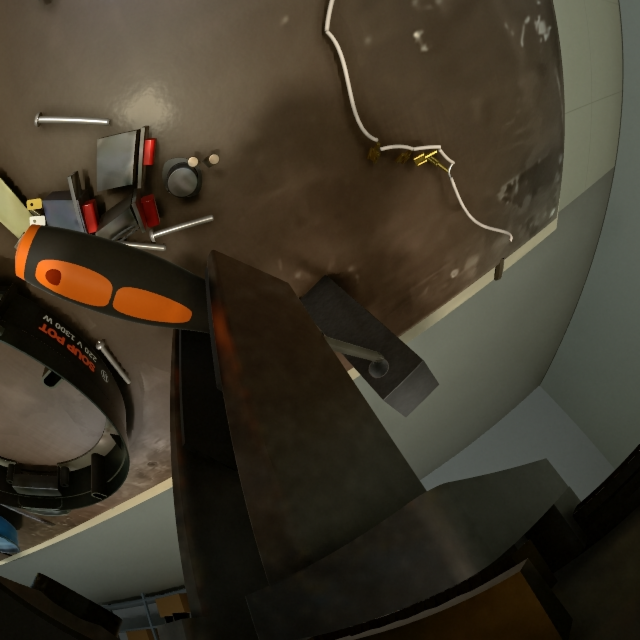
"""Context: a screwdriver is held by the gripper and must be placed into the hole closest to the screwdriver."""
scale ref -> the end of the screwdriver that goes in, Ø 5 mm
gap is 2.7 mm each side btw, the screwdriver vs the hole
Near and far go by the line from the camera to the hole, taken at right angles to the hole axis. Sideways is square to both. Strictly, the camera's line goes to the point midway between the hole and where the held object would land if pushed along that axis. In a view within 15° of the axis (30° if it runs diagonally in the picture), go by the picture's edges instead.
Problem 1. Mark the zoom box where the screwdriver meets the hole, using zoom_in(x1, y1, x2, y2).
zoom_in(330, 310, 430, 410)
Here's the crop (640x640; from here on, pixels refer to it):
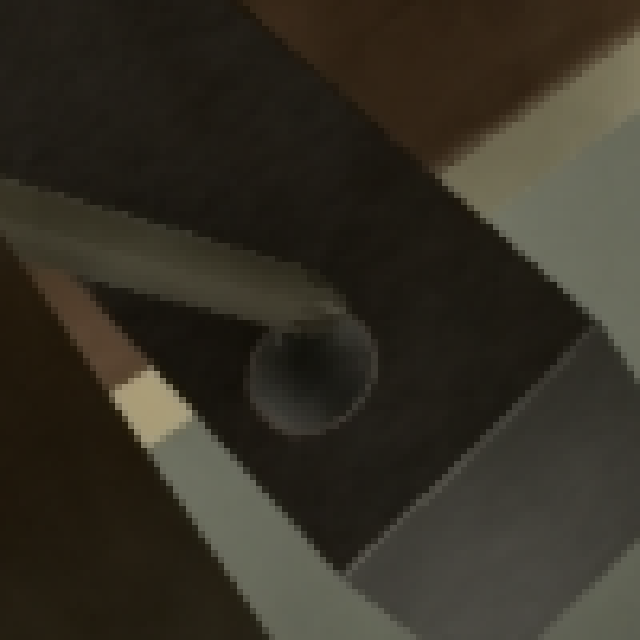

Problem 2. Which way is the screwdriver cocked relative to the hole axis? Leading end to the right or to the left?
right

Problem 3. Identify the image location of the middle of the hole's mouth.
[311, 370]

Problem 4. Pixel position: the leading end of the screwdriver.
[343, 312]

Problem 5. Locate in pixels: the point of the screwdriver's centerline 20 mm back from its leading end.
[185, 268]

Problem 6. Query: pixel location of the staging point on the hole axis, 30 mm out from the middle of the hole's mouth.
[151, 215]

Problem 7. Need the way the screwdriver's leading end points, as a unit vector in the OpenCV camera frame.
[0.71, 0.25, 0.65]

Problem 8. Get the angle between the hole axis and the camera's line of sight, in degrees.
31

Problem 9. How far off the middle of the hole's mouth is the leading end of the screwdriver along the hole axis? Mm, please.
4.1 mm

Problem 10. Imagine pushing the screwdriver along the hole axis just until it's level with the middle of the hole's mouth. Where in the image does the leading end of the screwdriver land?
[361, 331]

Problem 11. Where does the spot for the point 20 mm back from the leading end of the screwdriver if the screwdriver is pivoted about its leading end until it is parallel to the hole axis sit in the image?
[243, 206]

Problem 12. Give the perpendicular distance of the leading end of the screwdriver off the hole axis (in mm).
5.1
